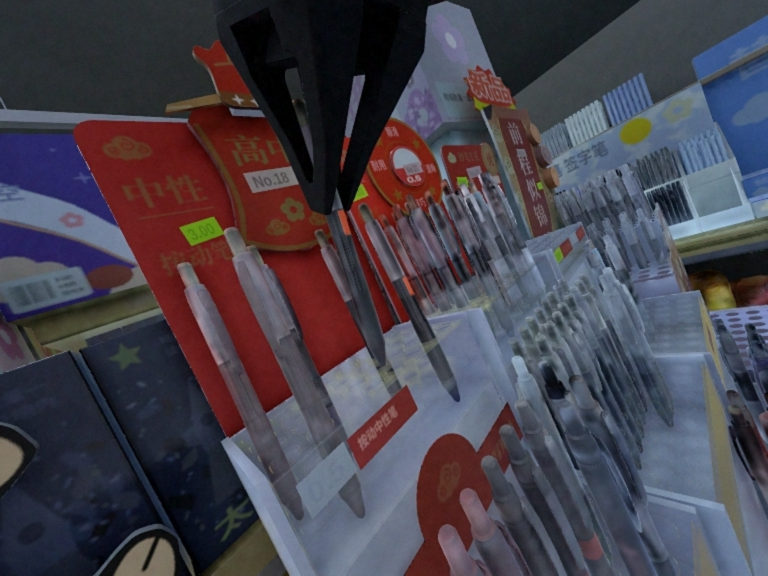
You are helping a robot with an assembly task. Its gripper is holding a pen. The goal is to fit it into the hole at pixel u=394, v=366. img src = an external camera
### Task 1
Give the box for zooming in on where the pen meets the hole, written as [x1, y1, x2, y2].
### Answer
[330, 310, 430, 410]
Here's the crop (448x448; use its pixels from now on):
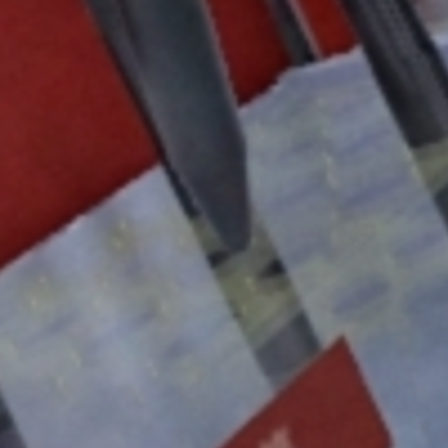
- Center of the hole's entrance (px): (289, 253)
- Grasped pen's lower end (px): (240, 248)
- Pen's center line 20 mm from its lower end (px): (194, 108)
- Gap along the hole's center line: 2.6 mm
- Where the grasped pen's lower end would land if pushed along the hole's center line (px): (248, 266)
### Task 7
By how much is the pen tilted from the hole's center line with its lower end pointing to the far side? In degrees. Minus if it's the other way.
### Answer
7
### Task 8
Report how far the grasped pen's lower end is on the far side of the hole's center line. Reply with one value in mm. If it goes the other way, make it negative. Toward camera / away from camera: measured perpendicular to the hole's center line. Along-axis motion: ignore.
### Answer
2.5
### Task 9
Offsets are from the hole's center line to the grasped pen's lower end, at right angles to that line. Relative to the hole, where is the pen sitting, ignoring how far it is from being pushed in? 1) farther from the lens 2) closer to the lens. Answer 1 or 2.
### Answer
1
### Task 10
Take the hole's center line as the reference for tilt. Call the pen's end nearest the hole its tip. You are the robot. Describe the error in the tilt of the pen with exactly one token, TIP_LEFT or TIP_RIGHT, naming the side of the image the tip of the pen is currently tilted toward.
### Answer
TIP_LEFT
